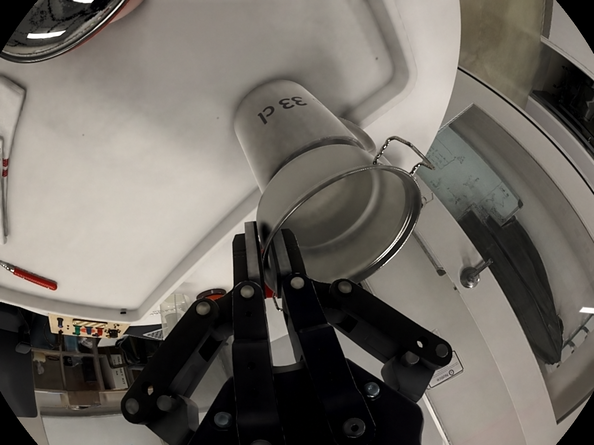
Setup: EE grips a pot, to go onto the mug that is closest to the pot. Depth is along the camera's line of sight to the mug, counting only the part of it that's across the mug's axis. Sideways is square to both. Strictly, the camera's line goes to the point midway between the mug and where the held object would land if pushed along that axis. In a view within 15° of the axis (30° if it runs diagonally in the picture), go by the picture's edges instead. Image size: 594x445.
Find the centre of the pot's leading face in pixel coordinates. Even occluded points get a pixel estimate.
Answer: [322, 205]

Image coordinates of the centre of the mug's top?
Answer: [320, 183]

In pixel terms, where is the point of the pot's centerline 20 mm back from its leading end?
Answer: [336, 225]

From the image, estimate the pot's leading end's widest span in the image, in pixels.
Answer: 130

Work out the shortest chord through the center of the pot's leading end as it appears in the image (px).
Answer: 91

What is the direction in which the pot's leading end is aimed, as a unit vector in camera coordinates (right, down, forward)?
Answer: [-0.35, -0.65, 0.68]

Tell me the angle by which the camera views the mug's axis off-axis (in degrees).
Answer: 54

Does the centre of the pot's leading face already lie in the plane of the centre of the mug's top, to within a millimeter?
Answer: no

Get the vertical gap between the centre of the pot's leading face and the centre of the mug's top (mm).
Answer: 19.2

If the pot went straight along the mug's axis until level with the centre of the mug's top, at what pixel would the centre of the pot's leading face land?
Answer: [309, 184]

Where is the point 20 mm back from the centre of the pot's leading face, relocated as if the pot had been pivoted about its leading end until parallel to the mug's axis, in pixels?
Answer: [336, 229]

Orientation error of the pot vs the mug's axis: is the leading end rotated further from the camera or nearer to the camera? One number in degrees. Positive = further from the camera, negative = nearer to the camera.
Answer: 12

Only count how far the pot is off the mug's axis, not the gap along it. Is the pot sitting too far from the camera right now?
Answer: No

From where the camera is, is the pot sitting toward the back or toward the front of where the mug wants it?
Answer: front

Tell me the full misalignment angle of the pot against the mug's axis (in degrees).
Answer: 12
